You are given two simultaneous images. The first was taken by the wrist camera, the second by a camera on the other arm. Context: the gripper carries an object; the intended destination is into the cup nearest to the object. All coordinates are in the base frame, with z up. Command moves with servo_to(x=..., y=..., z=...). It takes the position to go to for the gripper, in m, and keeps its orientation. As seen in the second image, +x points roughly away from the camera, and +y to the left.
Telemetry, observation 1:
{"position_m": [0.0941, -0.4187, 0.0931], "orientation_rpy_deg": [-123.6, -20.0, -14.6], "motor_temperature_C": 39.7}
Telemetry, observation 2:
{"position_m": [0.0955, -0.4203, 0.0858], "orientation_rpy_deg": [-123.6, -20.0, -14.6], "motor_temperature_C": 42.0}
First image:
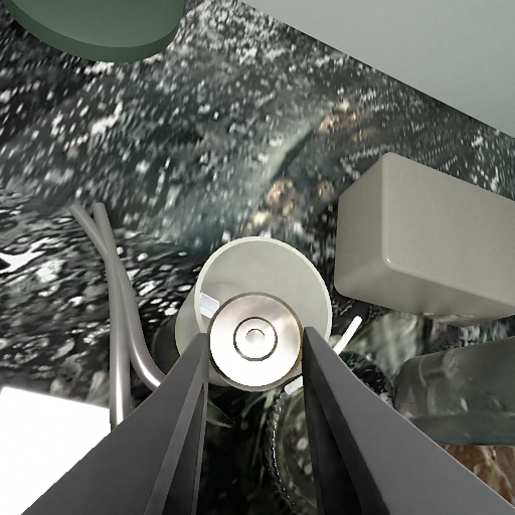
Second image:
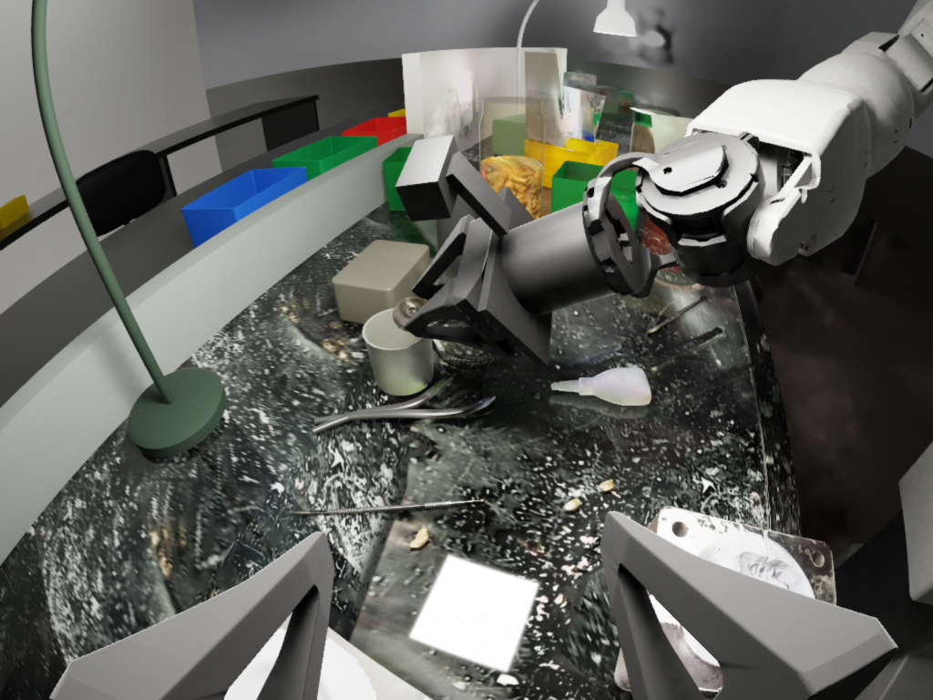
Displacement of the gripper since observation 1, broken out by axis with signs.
[0.0014, -0.0016, -0.0073]
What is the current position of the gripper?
[0.0955, -0.4203, 0.0858]
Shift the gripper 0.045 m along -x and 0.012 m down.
servo_to(x=0.0505, y=-0.4203, z=0.0738)
